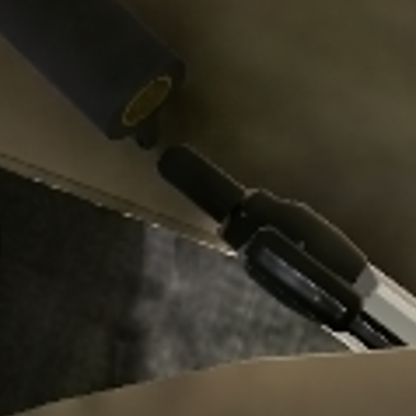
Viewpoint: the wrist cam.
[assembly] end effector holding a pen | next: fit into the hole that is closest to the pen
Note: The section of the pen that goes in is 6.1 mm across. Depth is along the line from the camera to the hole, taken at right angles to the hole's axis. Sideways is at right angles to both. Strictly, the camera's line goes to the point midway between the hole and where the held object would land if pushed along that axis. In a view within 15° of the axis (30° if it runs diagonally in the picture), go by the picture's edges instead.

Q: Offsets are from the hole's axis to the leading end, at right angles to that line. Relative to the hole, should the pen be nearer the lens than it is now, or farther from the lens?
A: Nearer

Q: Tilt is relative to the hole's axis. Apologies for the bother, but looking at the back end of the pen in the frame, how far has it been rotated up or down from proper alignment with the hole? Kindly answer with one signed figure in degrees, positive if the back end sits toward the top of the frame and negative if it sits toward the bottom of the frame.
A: +6°

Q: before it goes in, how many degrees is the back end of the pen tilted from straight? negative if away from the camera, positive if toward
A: -6°

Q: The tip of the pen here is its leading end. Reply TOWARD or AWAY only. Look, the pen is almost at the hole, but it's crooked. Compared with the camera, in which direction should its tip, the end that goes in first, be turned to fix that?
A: AWAY

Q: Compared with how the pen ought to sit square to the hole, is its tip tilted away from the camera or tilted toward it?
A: Toward it

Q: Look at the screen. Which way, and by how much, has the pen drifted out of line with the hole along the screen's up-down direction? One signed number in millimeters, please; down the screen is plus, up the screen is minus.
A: +4 mm
